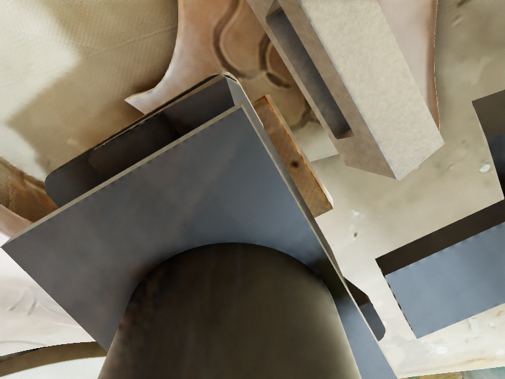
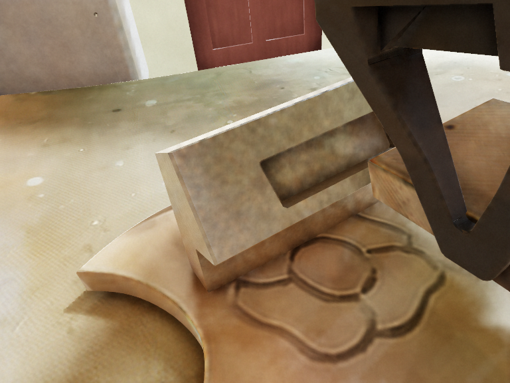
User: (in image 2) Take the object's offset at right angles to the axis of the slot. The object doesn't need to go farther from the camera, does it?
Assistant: No, it doesn't.
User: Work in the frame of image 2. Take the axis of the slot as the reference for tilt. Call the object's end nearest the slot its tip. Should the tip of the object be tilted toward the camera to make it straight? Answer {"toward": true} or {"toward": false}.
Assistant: {"toward": false}
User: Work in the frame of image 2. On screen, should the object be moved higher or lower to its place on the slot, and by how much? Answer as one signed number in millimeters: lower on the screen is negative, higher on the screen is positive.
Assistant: -2 mm
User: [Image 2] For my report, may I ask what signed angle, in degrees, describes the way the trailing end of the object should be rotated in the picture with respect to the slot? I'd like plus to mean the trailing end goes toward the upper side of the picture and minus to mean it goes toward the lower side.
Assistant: +23°
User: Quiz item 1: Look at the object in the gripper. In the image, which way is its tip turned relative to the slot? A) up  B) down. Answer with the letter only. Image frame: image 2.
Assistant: A
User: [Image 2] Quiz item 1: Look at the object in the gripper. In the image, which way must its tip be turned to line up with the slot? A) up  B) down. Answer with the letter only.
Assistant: B
